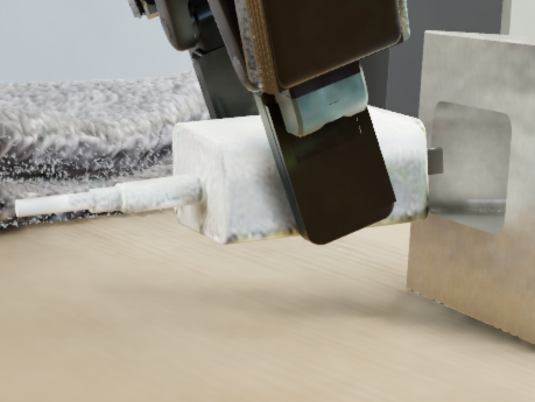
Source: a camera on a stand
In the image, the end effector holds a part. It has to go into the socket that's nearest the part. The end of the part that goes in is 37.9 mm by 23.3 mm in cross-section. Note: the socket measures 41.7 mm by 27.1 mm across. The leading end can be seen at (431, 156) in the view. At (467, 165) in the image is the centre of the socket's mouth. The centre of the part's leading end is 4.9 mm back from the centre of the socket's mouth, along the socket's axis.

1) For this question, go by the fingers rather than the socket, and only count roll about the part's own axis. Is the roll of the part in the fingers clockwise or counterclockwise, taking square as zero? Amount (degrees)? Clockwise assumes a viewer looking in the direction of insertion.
counterclockwise, 6°
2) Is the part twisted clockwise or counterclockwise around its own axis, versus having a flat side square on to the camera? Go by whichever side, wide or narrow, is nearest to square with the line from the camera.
clockwise
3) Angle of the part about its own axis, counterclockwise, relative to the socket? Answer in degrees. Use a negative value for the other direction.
-1
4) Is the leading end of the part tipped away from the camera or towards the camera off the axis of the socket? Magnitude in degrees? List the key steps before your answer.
Leading end at (431, 156)
50 mm back along its center line: (225, 179)
If it were straight, that would be at (225, 149)
The difference has a component of 1.2 px away from the camera
At about 1.4 px/mm, that's 1.2 / 1.4 = 0.9 mm
Its rear end leans asin(0.9 / 50) = 1° that way, so its leading end points towards the camera
So: towards, 1°
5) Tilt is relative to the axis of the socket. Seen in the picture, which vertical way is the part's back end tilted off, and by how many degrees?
Down, 8°
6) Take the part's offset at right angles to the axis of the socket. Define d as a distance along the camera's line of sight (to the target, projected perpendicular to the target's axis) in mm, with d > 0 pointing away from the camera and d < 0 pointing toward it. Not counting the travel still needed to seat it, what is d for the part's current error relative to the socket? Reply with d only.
9.5
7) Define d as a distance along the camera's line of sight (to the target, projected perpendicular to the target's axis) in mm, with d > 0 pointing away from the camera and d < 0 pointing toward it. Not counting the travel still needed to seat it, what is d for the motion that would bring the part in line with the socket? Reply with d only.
-9.5
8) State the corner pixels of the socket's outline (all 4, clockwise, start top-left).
(434, 99), (513, 114), (503, 238), (426, 212)
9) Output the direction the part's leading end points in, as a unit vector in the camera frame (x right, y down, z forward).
[0.94, -0.10, 0.33]
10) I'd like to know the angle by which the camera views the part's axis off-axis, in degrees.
67°
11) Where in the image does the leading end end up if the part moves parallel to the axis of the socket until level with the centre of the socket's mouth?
(450, 157)
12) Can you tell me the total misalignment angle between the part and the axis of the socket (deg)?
8°
